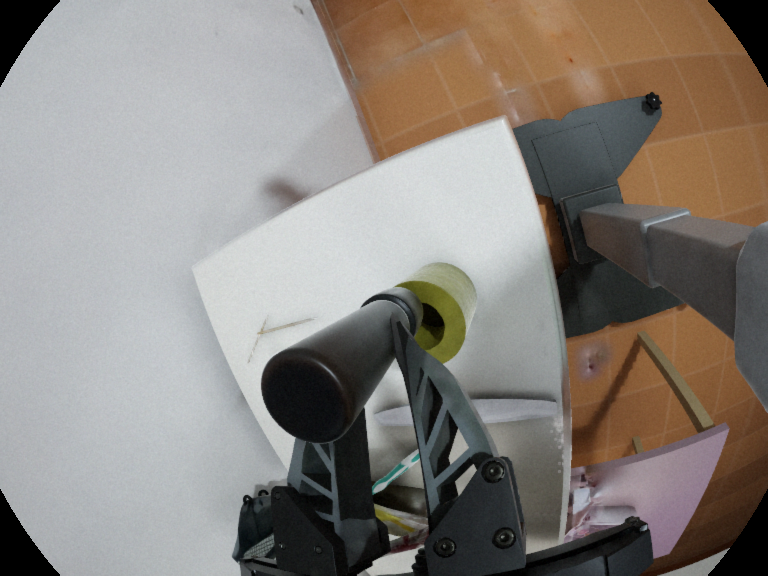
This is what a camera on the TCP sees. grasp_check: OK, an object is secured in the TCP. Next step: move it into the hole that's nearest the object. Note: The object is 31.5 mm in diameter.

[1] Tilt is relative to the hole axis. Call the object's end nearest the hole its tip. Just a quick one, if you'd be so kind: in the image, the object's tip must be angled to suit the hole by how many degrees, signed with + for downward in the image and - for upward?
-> -10°
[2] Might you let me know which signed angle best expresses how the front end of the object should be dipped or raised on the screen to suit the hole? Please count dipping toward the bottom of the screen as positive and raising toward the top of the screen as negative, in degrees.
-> -10°
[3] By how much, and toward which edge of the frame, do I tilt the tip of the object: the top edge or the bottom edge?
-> 10° toward the top edge
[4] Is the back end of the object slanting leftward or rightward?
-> It slants rightward.
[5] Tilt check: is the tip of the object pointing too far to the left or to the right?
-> left
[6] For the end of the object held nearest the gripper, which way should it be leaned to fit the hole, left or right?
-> left
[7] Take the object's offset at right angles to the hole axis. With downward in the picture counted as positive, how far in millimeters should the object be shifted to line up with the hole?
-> +10.0 mm
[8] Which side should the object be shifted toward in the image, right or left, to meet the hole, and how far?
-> Right, 11.8 mm
